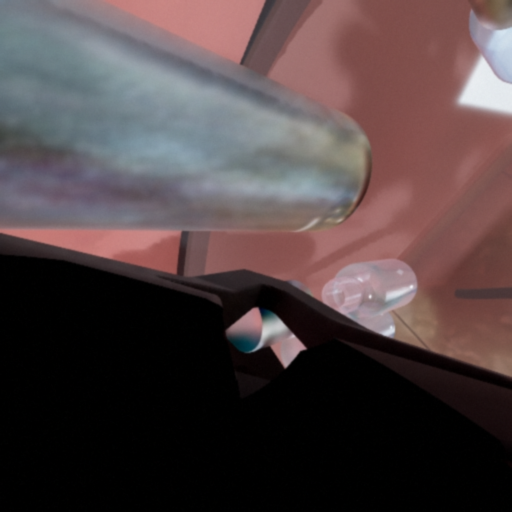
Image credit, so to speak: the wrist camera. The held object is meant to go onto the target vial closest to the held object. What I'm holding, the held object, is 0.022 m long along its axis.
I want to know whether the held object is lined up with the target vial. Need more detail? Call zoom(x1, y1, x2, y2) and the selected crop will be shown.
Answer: zoom(180, 210, 420, 450)
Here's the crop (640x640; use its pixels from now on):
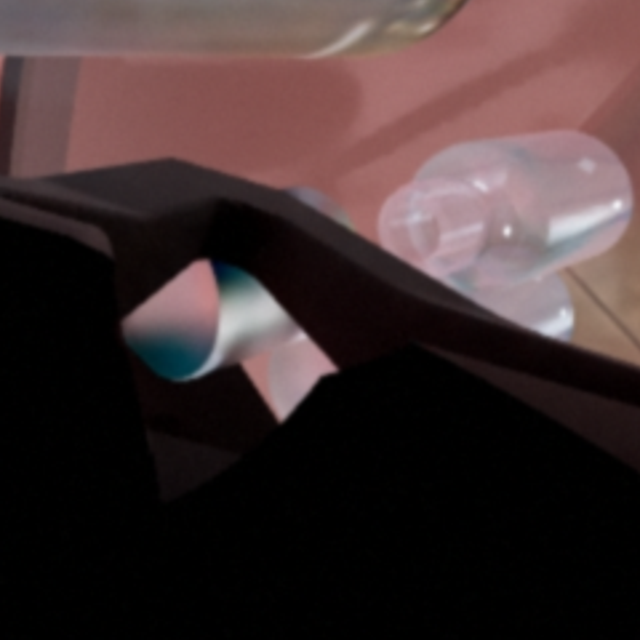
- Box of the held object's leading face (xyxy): [252, 186, 364, 332]
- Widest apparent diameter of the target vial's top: 88 px
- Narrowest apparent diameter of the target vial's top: 73 px
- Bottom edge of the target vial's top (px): (425, 275)
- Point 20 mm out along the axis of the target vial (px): (325, 253)
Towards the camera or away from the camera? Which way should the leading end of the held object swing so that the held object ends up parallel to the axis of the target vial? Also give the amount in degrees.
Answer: Away, 1 deg
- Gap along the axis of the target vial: 30 mm
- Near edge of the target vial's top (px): (450, 222)
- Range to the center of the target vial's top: 12.9 cm
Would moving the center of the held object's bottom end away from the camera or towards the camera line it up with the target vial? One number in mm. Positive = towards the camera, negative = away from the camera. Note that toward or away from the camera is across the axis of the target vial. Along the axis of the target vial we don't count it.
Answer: -5
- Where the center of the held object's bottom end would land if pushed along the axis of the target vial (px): (442, 225)
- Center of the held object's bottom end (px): (305, 259)
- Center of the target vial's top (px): (413, 231)
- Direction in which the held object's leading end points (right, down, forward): [0.72, -0.05, 0.69]
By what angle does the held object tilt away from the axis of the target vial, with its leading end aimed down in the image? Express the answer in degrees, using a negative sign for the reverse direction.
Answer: 0
